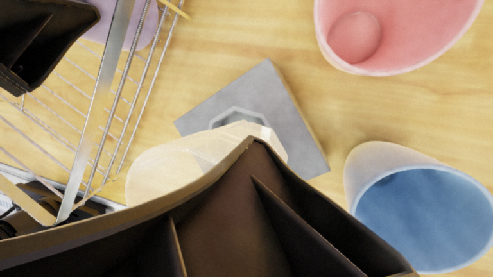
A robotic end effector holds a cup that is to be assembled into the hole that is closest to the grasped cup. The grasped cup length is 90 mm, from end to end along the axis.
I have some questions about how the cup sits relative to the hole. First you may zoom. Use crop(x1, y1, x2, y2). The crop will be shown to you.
crop(190, 0, 400, 210)
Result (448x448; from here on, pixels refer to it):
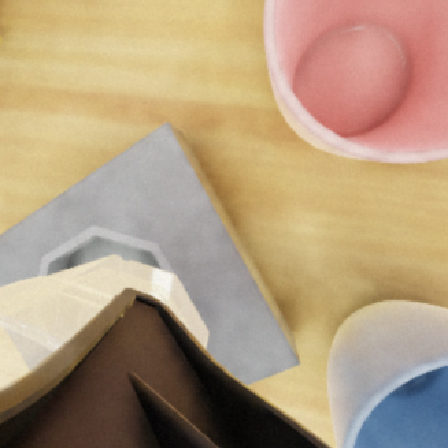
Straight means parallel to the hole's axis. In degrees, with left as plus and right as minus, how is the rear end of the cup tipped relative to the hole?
+5°
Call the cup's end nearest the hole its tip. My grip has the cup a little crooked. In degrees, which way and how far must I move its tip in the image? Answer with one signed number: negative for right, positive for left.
5°
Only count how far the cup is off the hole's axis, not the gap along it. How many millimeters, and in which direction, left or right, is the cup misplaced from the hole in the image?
20.2 mm, right
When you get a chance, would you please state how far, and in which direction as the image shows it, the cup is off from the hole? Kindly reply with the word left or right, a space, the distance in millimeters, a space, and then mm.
right 20.2 mm
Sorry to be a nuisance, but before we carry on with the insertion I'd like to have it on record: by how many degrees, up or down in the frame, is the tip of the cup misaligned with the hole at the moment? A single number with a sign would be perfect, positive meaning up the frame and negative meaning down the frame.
+4°
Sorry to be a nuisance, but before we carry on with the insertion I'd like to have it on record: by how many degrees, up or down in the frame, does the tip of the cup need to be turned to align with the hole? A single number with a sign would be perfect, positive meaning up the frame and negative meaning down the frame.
-4°
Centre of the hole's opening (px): [106, 310]
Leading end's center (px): [128, 333]
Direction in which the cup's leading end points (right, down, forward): [0.35, -0.30, 0.89]
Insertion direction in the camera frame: [0.28, -0.24, 0.93]
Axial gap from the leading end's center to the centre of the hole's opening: 33.7 mm
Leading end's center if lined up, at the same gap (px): [82, 331]
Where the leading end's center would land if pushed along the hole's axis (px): [146, 311]
